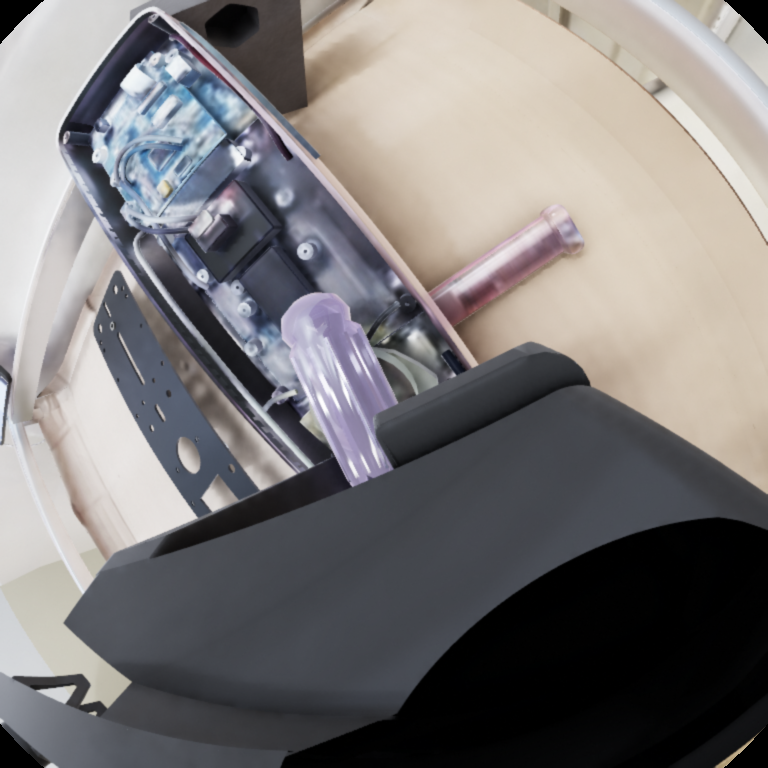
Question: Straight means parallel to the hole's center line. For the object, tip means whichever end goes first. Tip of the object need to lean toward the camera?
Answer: Yes
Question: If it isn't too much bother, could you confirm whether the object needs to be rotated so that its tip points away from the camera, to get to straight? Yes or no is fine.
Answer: No
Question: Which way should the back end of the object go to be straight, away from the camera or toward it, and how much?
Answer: Away from the camera, 2 degrees.
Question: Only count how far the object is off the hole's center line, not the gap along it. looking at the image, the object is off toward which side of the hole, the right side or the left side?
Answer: the left side
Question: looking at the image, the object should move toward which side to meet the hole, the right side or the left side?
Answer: the right side
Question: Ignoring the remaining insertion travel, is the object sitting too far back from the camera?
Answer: Yes.
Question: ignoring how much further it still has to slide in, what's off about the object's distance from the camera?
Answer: it's too far
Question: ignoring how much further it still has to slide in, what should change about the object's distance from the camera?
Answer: make it closer
